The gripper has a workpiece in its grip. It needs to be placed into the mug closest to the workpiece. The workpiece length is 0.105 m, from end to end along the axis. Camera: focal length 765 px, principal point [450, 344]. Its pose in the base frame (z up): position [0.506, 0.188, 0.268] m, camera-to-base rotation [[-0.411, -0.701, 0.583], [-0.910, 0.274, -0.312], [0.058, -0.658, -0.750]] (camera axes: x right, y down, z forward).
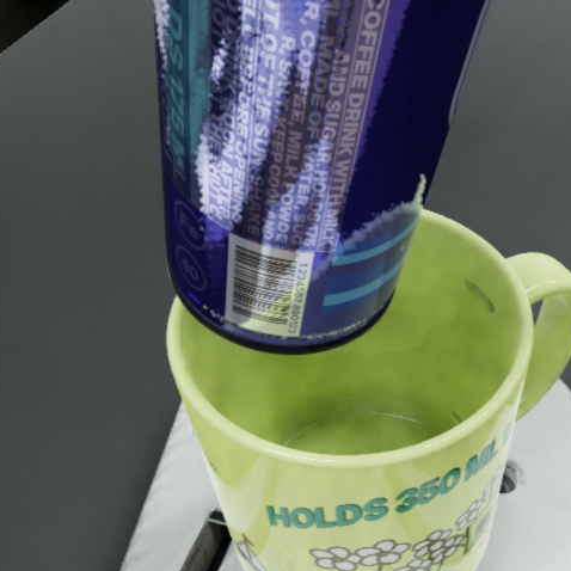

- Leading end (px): [286, 262]
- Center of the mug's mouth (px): [354, 311]
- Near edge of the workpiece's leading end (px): [289, 356]
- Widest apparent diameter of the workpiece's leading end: 230 px
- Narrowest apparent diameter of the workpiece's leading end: 172 px
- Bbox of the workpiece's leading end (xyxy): [167, 182, 395, 356]
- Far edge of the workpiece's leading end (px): [283, 182]
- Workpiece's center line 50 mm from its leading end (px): [311, 85]
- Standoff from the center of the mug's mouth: 9.6 mm
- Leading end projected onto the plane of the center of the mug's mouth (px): [290, 291]
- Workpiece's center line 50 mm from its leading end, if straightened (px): [258, 60]

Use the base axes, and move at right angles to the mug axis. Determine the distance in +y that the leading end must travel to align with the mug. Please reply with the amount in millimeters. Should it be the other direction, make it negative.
-12.2

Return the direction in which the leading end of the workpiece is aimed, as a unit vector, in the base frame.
[0.18, 0.14, -0.97]

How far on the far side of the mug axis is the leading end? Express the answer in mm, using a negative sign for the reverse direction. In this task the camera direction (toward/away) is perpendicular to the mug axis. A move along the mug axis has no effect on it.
+8.3

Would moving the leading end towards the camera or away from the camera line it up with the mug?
Towards

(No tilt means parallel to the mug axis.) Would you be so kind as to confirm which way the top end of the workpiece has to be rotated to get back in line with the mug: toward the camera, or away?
Away

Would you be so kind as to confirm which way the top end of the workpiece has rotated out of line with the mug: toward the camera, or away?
Toward

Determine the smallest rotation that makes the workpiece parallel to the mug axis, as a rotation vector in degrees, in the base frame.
[-8, 10, 0]

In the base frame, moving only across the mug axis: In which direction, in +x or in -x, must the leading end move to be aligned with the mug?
-x

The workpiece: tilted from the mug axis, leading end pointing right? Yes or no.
No

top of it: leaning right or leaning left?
right
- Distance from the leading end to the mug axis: 16.9 mm
